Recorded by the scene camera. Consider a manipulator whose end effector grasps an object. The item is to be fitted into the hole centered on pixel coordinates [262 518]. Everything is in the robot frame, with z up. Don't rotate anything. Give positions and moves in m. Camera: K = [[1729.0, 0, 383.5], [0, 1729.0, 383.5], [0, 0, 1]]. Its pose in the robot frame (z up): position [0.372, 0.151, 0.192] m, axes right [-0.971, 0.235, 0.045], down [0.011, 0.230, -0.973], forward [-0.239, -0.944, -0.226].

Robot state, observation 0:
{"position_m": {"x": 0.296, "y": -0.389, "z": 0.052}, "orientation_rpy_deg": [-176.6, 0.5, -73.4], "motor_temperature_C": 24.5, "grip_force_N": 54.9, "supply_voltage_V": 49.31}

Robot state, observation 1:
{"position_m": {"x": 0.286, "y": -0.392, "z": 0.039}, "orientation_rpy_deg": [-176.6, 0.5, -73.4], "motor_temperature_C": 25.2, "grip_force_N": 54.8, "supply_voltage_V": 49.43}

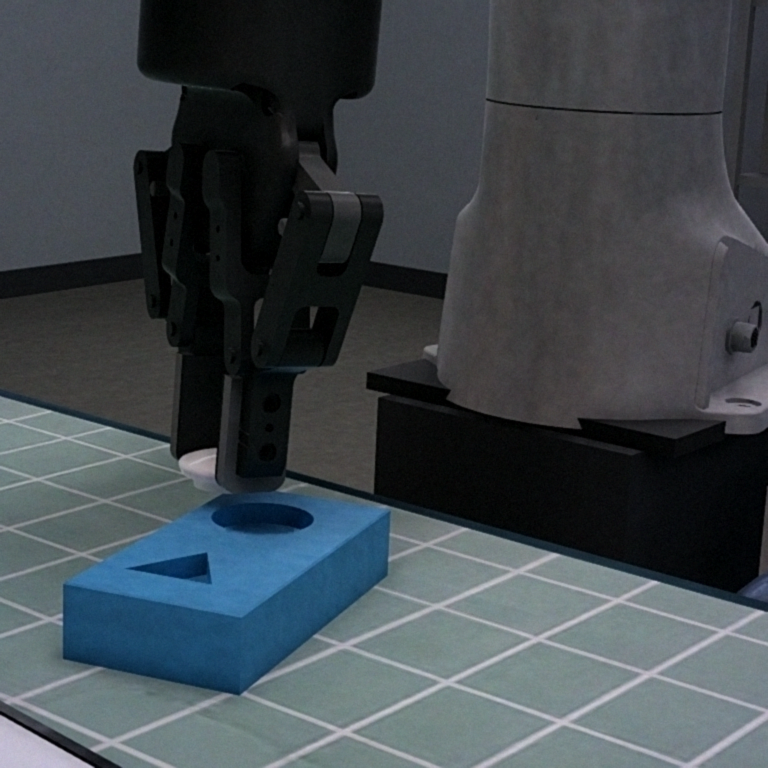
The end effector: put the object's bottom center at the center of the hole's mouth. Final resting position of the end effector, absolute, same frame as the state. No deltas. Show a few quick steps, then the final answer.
Now at {"x": 0.286, "y": -0.392, "z": 0.039}
Move by {"x": -0.010, "y": 0.019, "z": -0.005}
x: 0.286 - 0.010 = 0.276
y: -0.392 + 0.019 = -0.373
z: 0.039 - 0.005 = 0.034
Answer: {"x": 0.276, "y": -0.373, "z": 0.034}
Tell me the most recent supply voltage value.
49.43 V
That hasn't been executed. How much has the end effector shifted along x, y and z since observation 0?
{"x": -0.010, "y": -0.003, "z": -0.013}
